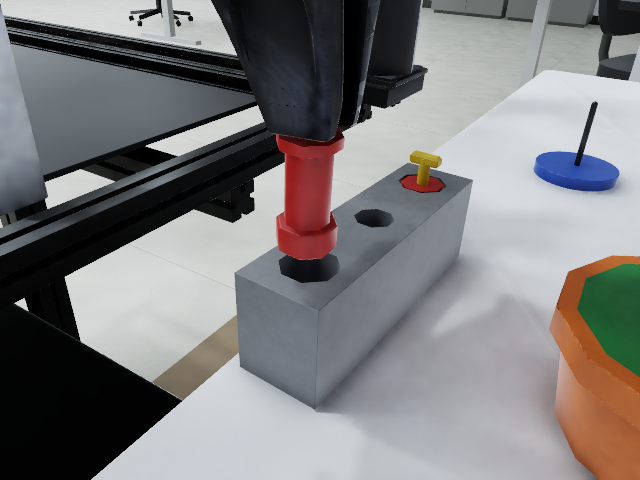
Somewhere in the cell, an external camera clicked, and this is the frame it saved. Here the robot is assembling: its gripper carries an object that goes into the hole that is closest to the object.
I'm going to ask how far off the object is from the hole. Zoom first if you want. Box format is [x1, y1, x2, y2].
[150, 60, 450, 360]
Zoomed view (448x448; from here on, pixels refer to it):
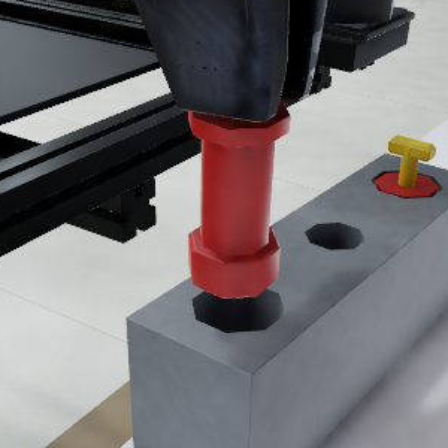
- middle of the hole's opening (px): (238,306)
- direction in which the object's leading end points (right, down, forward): [-0.05, 0.82, 0.57]
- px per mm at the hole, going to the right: 4.2
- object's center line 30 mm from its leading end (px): (237,153)
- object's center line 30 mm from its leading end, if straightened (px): (235,148)
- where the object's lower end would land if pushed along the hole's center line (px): (231,321)
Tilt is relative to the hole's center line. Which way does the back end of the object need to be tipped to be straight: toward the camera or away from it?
The back end needs to be tipped away from the camera.
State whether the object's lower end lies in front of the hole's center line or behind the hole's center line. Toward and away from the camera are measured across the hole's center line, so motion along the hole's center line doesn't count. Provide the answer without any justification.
in front
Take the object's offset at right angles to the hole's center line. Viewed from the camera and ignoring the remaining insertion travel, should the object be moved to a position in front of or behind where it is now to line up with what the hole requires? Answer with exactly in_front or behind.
behind
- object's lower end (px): (232,274)
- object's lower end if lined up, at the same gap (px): (239,260)
